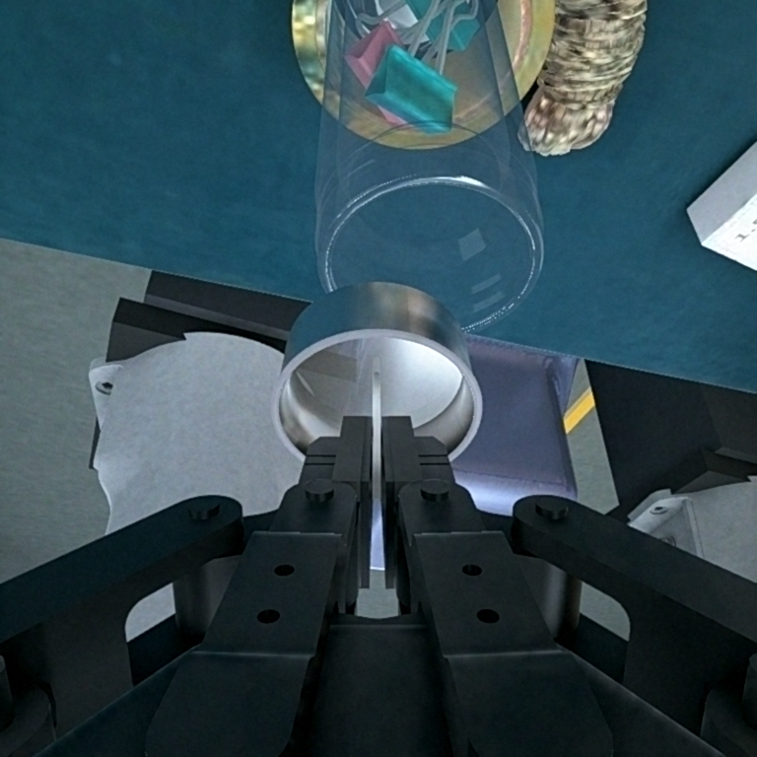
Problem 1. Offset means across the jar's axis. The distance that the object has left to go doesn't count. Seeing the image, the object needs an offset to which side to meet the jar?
The right

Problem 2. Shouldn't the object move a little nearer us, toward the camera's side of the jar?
Yes

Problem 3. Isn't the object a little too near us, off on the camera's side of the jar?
No

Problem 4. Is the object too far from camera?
Yes

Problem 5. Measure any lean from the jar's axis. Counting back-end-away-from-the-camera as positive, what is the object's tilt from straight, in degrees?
-11 degrees

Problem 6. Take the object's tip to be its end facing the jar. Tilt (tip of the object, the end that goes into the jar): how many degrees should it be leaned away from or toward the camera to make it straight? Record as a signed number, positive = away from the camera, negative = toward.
-11°

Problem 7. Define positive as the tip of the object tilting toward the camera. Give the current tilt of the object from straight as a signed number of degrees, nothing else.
-11
